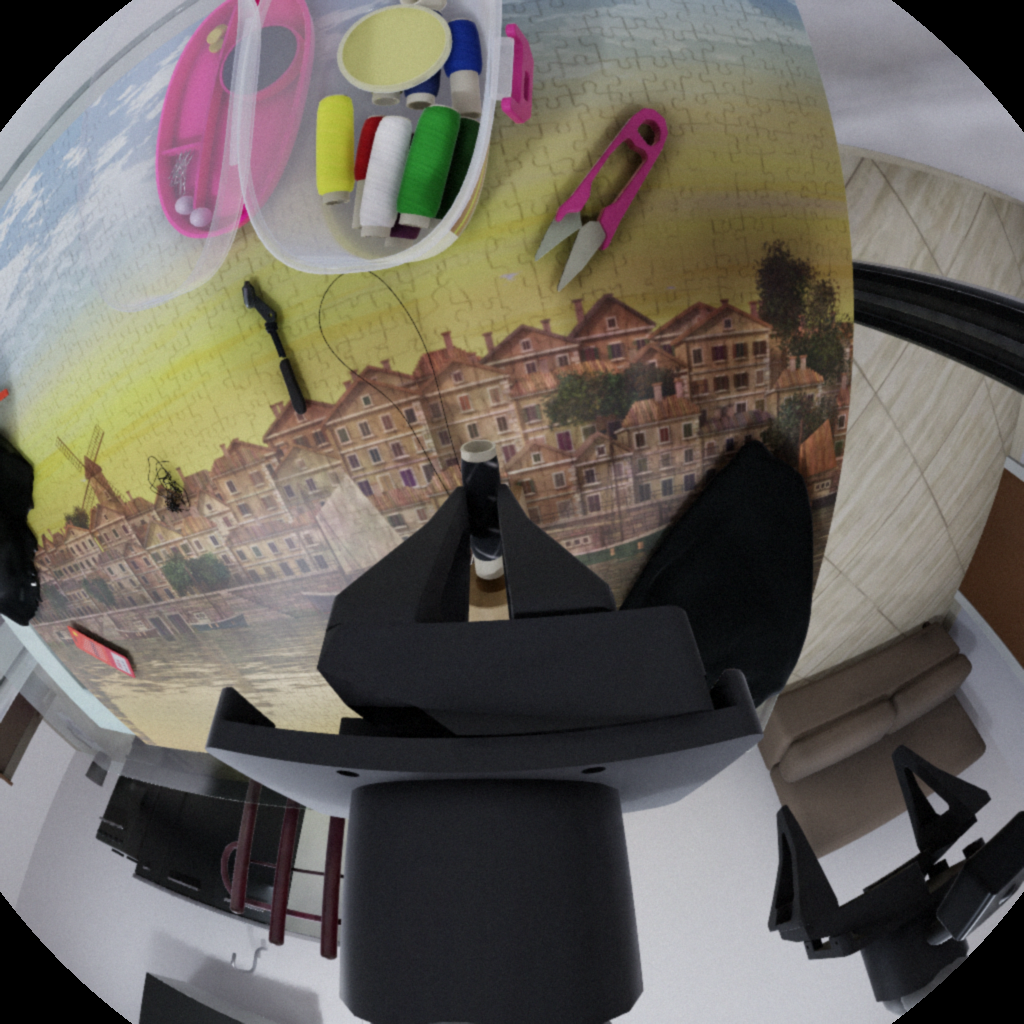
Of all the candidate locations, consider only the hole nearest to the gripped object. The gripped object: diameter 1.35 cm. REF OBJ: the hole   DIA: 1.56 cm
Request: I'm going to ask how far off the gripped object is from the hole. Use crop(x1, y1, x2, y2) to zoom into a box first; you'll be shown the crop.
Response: crop(400, 470, 560, 630)
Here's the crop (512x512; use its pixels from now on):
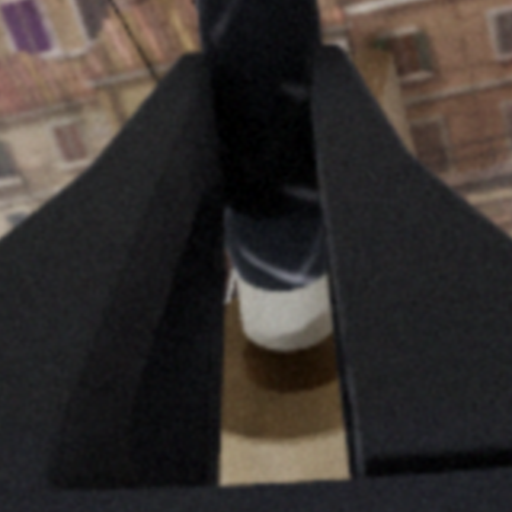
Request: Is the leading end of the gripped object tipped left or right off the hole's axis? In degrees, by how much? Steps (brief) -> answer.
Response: Leading end at (290, 319)
30 mm back along its center line: (268, 109)
If it were straight, that would be at (225, 115)
The difference has a component of 42.2 px right
At about 9.05 px/mm, that's 42.2 / 9.05 = 4.7 mm
Its rear end leans asin(4.7 / 30) = 9° that way, so its leading end points left
So: Left, 9°
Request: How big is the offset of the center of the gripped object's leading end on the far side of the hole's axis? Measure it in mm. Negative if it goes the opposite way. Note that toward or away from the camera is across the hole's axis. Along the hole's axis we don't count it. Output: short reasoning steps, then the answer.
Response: Leading end at (290, 319), hole at (303, 348)
Gap along the axis ≈ 3.4 mm
Pushed straight in, it lands at (296, 340)
Its miss has a component of 10.1 px away from the camera
Scale that way ≈ 5.13 px/mm
Offset = 10.1 / 5.13 = 2.0 mm
So: 2.0
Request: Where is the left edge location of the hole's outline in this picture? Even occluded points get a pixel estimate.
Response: (242, 367)
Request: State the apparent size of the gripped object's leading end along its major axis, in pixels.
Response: 94 px
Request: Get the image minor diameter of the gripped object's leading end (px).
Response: 60 px
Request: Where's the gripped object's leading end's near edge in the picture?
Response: (299, 349)
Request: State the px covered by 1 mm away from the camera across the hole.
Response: 5.2
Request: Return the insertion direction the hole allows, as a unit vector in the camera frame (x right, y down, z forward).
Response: [0.21, 0.82, 0.53]
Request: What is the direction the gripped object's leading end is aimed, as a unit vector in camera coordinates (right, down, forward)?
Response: [0.05, 0.85, 0.53]
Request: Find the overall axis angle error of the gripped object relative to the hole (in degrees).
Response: 9°
